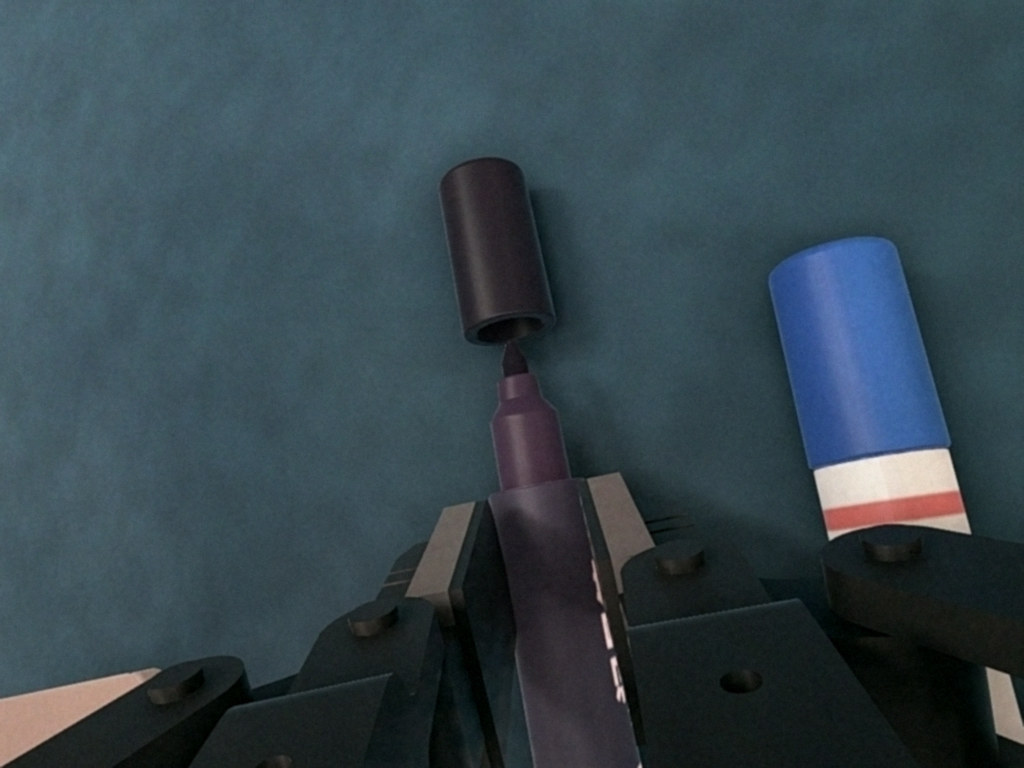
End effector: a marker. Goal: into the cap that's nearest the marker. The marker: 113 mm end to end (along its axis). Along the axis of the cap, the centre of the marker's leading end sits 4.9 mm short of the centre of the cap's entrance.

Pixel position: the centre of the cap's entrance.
(509, 330)

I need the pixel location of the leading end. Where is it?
(510, 342)

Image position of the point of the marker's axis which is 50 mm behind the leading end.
(563, 635)

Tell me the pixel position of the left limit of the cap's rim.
(476, 336)

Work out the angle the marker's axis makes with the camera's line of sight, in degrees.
76 deg

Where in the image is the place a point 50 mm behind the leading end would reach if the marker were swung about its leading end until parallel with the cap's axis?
(567, 637)

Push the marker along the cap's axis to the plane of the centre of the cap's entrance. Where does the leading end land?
(505, 316)

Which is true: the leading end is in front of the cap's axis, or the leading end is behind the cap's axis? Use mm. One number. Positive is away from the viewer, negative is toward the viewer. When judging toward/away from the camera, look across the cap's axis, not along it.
-7.8

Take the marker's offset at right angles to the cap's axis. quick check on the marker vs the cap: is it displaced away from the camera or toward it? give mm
toward the camera, 7.8 mm

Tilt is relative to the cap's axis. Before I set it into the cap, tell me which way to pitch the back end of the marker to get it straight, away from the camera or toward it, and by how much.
Toward the camera by 4°

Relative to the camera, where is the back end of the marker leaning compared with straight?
Away from the camera

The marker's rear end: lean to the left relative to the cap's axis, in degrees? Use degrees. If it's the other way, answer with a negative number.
1
